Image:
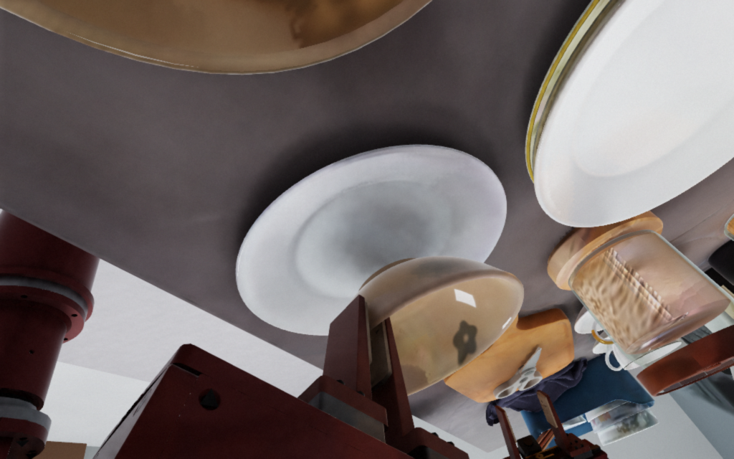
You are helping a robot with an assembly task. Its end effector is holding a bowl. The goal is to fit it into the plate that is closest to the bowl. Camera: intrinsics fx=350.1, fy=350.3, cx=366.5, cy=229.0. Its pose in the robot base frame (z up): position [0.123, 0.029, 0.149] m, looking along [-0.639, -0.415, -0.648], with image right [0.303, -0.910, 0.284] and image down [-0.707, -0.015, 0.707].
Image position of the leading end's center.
(394, 287)

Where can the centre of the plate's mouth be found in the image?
(380, 264)

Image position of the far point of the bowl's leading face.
(402, 306)

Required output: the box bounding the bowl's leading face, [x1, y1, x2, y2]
[355, 257, 432, 314]

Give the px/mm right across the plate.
1.5

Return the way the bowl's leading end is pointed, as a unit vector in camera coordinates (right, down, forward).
[-0.38, -0.65, 0.66]

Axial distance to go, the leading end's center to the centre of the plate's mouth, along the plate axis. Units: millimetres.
6.0 mm

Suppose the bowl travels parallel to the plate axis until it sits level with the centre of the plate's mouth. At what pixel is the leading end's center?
(392, 280)

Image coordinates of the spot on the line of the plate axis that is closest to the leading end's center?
(383, 271)

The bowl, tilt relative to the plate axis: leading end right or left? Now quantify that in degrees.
left, 6°

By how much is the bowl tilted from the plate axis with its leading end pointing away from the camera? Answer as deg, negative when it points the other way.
1

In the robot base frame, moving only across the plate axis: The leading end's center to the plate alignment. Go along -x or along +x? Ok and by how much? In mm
+x, 18.8 mm

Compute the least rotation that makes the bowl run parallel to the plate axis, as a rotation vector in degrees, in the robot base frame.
[-5, -4, 0]

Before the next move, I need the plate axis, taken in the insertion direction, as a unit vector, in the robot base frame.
[0.00, 0.00, -1.00]

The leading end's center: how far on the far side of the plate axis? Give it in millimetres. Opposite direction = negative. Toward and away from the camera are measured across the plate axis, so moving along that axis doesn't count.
24.3

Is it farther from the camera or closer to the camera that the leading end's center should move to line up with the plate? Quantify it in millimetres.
closer, 24.3 mm

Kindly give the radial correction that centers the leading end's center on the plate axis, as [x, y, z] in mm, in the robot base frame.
[18.8, 15.7, 0.0]
